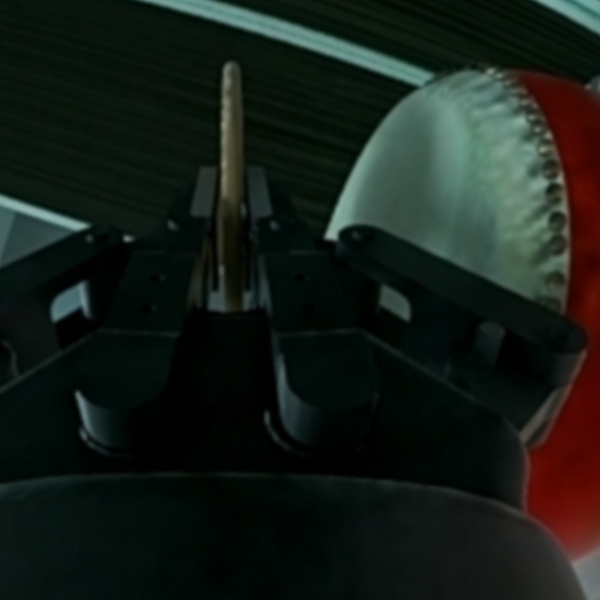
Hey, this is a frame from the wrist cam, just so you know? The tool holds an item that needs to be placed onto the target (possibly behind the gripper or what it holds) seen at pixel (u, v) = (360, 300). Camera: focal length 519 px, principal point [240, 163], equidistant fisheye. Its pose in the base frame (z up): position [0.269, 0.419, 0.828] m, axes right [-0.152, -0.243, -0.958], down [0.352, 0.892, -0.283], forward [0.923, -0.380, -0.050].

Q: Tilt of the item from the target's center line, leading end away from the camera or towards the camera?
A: towards

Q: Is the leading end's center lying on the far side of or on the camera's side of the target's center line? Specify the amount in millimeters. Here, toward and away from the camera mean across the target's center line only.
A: Can't tell exactly from this view: somewhere between 7.0 mm to the camera's side and 3.0 mm to the far side. A closer look or another angle would help.

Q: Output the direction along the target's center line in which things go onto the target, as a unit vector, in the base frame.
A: [0.00, 0.00, -1.00]

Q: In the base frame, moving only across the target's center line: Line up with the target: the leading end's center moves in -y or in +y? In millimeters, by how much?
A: 1.8 mm +y

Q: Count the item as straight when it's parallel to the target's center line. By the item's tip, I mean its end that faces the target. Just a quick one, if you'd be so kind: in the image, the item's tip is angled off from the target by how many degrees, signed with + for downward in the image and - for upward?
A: -16°

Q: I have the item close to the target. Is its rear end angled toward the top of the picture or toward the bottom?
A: Bottom

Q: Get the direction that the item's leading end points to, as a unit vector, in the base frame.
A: [-0.14, -0.26, -0.96]
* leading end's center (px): [239, 262]
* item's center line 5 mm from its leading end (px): [226, 262]
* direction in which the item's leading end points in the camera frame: [1.00, -0.01, 0.02]
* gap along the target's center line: 54.2 mm
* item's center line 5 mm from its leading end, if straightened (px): [227, 259]
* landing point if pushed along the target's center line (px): [364, 295]
